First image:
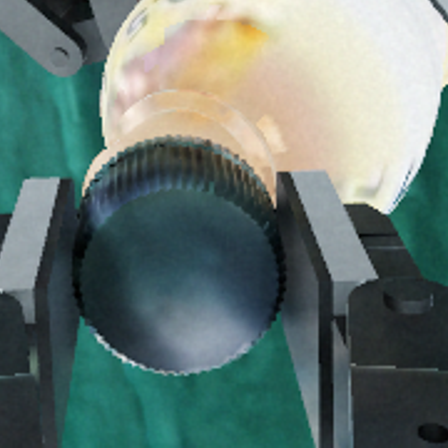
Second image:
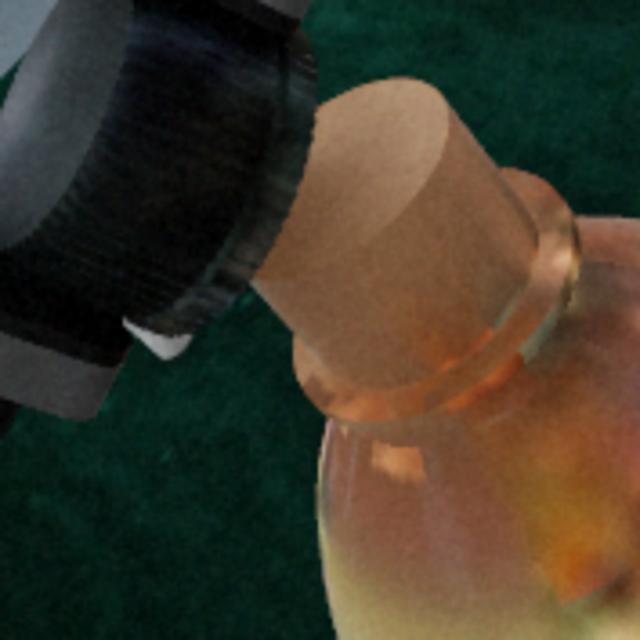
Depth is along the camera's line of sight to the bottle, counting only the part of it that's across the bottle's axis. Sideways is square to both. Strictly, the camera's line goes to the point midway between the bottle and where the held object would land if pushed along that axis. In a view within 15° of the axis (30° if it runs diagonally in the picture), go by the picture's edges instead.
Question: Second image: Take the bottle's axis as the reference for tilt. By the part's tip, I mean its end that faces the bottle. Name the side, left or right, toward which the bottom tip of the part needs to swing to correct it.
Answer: left
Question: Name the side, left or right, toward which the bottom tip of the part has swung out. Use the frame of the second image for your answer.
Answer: right
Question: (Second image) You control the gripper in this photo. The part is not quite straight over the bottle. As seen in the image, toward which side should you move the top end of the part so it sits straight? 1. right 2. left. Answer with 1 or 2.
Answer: 1
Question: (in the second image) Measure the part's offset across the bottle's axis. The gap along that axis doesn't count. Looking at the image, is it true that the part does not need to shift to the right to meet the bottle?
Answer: No
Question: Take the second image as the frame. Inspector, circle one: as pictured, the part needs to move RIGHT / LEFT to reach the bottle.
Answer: Right
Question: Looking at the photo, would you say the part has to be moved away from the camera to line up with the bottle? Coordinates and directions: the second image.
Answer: Yes
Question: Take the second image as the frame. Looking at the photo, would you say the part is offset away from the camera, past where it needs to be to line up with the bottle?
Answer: No
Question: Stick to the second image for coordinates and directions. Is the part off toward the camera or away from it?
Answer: toward
